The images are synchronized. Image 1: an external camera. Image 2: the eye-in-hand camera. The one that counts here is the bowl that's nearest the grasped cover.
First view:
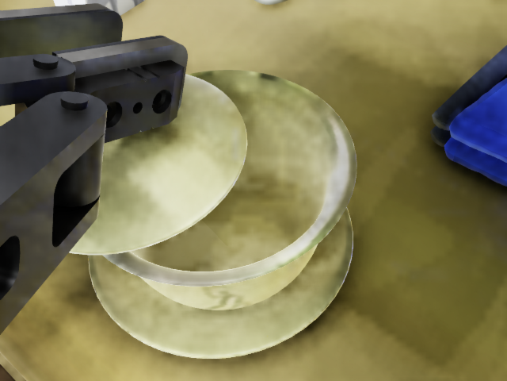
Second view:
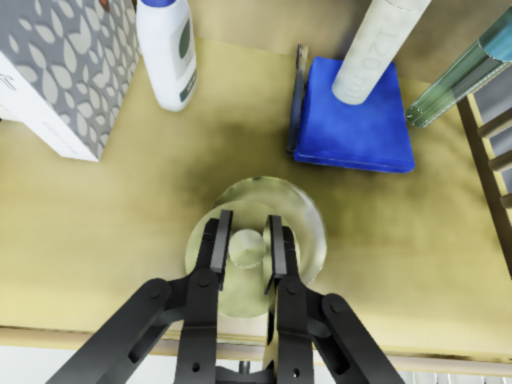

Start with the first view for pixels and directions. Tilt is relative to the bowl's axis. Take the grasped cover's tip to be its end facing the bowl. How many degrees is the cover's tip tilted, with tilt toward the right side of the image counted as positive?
2°
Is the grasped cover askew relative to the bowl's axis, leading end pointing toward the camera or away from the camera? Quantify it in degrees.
toward, 1°
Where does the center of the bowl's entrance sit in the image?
[210, 161]
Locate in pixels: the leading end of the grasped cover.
[124, 152]
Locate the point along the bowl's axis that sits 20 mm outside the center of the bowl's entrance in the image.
[202, 114]
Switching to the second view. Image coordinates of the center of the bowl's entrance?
[267, 232]
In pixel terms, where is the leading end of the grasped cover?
[244, 254]
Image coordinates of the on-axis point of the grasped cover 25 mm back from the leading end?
[246, 248]
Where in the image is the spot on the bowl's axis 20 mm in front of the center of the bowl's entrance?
[273, 225]
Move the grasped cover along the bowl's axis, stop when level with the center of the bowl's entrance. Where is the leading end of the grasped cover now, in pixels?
[242, 256]
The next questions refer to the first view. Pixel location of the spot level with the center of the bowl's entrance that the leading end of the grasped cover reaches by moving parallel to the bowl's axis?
[131, 173]
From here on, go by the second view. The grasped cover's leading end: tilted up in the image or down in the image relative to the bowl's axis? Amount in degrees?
up, 1°
